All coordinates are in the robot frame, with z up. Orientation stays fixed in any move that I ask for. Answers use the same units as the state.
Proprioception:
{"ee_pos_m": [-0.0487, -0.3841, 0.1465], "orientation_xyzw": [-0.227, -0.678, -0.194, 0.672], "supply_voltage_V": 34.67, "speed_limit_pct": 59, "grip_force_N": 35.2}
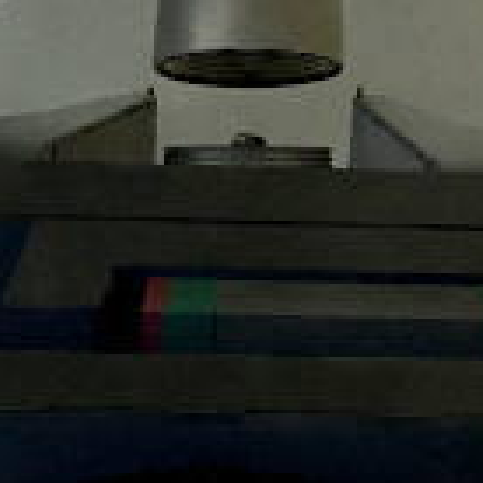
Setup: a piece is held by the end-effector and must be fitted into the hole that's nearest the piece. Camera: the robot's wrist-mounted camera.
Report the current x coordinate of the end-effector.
-0.0487
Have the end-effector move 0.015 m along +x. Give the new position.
[-0.0337, -0.3841, 0.1465]
